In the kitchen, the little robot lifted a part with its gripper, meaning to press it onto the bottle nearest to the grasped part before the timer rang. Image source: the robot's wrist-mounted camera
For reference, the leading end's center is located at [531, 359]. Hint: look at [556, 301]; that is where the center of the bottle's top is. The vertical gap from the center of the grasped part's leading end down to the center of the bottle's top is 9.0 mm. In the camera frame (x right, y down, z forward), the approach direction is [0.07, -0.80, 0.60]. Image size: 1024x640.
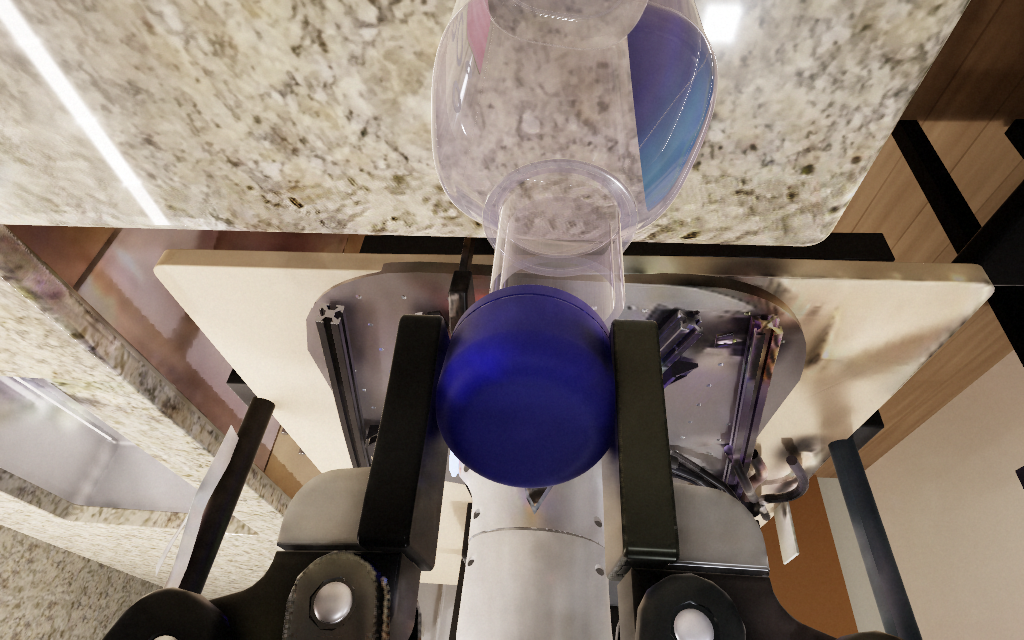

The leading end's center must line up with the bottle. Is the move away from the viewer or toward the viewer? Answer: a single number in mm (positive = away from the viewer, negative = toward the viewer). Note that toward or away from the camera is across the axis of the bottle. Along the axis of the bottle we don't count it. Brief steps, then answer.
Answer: Leading end at [531, 359], bottle at [556, 301]
Gap along the axis ≈ 9.0 mm
Pushed straight on, it lands at [533, 320]
Its miss has a component of 19.6 px away from the viewer
Scale that way ≈ 3.21 px/mm
Offset = 19.6 / 3.21 = 6.1 mm
=> -6.1
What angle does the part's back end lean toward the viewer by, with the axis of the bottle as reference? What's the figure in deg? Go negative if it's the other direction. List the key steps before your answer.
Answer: If it were straight, the part would be seen about 57° from end-on
It's seen about 32° from end-on
Its back end leans 57 - 32 = 25° toward the viewer, so its leading end points away from the viewer
=> 25
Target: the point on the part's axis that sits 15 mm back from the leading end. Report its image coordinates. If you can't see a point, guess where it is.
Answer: [526, 407]
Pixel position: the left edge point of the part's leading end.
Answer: [449, 354]
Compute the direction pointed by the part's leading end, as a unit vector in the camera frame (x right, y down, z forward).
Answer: [0.08, -0.46, 0.88]
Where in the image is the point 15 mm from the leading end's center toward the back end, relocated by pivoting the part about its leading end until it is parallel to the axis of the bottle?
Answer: [526, 433]
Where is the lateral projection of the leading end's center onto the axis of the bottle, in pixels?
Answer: [555, 341]
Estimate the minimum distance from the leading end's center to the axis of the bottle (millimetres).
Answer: 7.4
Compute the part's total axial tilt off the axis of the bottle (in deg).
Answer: 26
